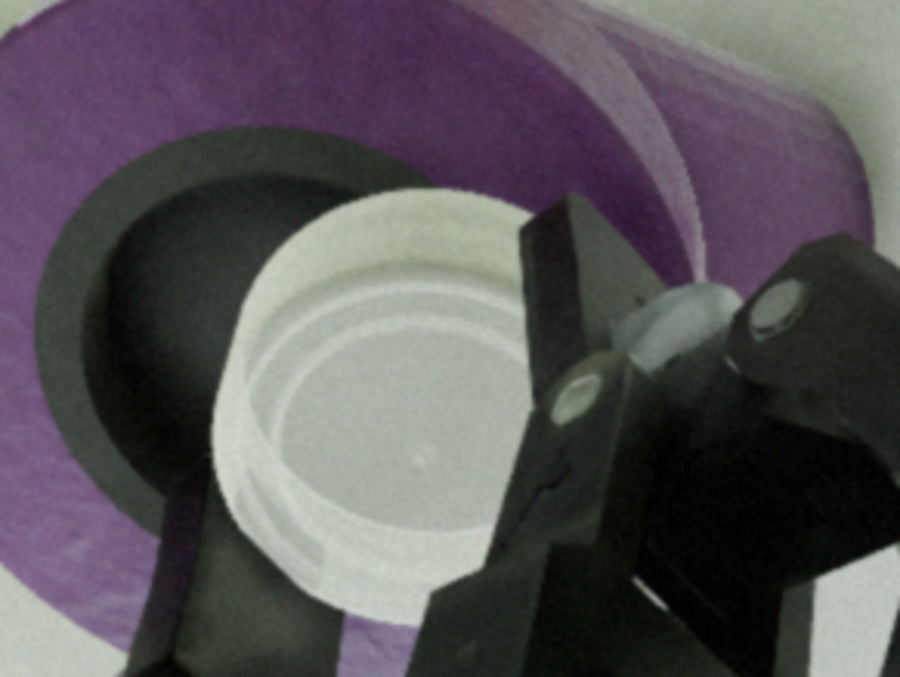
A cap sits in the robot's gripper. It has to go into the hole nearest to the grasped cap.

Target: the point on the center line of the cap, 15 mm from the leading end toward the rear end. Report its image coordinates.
[425, 443]
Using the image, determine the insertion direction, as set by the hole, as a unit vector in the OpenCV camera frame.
[0.12, -0.48, 0.87]
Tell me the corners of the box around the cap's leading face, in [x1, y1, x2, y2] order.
[234, 188, 633, 538]
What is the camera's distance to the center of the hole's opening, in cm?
22.4 cm
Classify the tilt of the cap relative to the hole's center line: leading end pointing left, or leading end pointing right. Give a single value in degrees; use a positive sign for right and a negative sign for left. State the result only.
-4
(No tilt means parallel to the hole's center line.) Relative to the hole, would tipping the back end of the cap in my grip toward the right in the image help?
No
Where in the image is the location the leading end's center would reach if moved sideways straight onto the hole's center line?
[275, 392]
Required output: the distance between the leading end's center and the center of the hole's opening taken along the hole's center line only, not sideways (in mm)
5.5 mm
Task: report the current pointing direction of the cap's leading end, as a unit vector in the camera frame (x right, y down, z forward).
[0.05, -0.50, 0.86]
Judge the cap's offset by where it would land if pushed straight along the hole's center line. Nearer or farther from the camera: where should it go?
farther
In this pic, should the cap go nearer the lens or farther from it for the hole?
Farther
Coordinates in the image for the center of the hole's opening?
[284, 369]
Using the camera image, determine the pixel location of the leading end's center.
[432, 372]
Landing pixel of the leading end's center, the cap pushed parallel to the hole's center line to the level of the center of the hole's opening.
[439, 349]
